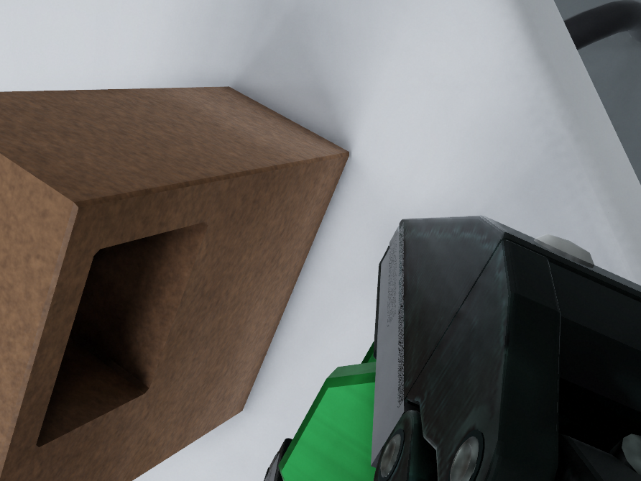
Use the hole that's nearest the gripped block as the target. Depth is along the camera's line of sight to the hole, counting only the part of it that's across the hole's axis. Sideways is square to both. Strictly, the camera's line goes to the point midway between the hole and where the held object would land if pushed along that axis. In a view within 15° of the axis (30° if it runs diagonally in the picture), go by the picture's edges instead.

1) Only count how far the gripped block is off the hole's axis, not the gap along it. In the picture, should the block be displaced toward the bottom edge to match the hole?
Yes
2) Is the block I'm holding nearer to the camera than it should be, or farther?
It's nearer than it should be.
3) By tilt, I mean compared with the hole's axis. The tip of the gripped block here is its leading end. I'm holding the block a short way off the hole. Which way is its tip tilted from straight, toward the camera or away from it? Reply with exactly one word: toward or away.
toward
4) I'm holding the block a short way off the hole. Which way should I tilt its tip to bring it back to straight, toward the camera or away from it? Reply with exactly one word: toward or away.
away
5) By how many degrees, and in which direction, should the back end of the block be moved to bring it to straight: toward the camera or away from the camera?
7°, toward the camera
